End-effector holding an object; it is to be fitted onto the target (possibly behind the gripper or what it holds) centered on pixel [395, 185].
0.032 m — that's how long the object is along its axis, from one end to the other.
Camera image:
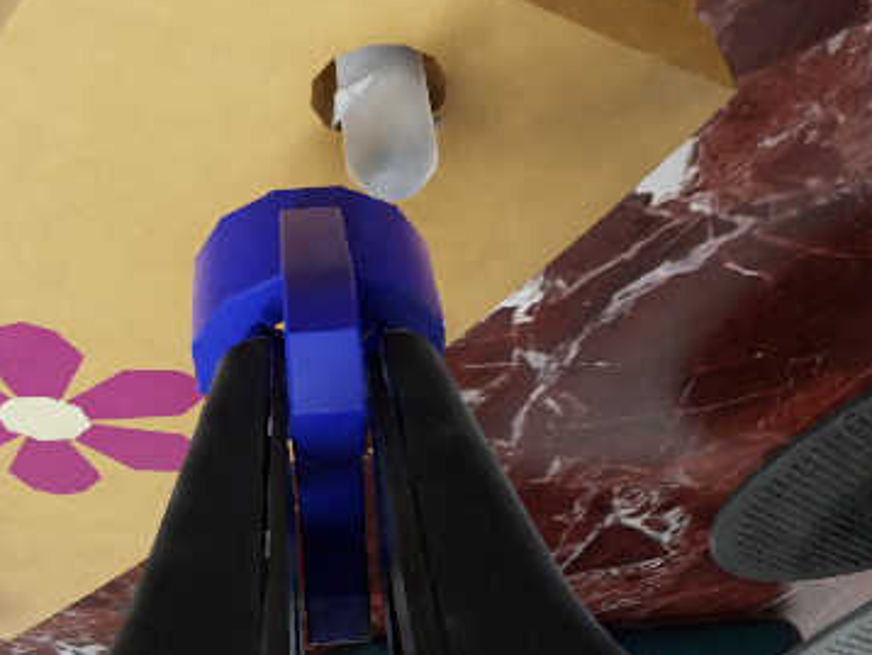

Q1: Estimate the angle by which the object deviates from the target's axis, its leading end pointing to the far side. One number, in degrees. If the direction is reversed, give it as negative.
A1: 13
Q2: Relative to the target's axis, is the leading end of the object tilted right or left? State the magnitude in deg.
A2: Left, 1°
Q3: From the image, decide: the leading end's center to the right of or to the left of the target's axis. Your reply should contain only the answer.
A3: Left
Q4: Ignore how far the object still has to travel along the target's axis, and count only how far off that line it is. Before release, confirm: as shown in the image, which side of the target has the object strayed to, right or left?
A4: Left
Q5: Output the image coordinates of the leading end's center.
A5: (312, 271)
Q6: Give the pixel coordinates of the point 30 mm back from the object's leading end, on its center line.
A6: (333, 522)
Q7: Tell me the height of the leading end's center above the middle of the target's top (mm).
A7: 10 mm
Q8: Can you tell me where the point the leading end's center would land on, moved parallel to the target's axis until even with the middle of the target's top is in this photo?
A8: (306, 190)
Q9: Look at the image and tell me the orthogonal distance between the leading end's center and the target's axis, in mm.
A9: 9 mm
